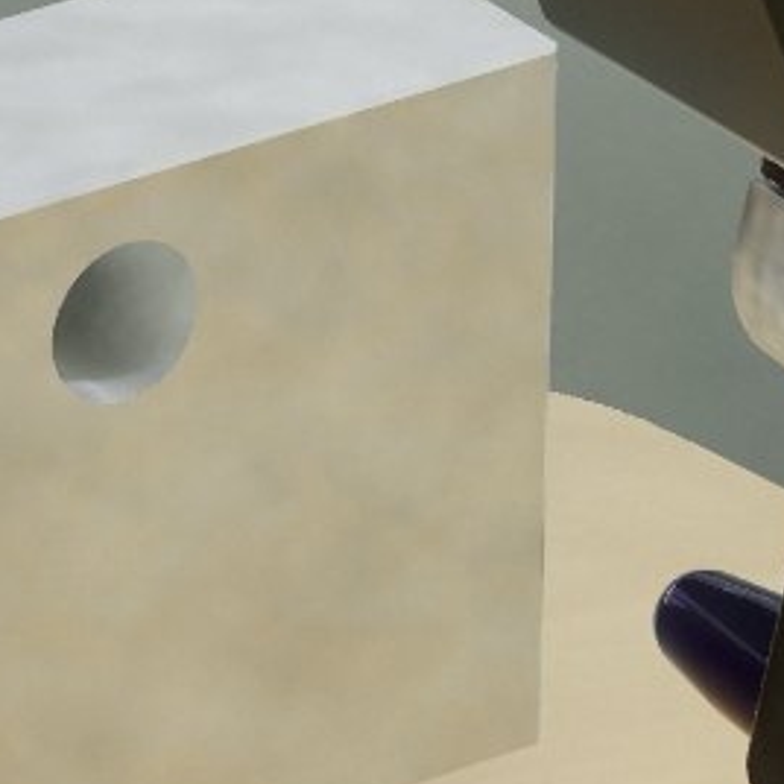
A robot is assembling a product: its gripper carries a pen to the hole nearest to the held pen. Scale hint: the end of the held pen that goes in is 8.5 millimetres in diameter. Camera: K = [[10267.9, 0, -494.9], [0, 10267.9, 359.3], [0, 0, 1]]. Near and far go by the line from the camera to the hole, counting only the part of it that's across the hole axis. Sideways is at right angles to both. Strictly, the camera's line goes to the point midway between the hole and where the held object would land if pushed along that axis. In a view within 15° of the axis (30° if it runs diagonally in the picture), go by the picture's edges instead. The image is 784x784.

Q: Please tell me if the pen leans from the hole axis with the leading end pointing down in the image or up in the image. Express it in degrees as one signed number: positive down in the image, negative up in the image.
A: -0.4
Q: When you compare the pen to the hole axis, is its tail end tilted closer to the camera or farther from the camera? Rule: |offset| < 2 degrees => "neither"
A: neither
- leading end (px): [681, 605]
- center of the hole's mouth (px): [125, 322]
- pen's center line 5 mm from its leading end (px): [735, 641]
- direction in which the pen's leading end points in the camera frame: [-0.51, -0.39, 0.77]
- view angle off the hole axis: 42.8 degrees
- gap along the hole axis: 54 mm
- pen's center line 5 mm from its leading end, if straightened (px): [735, 641]
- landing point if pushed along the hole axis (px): [145, 246]
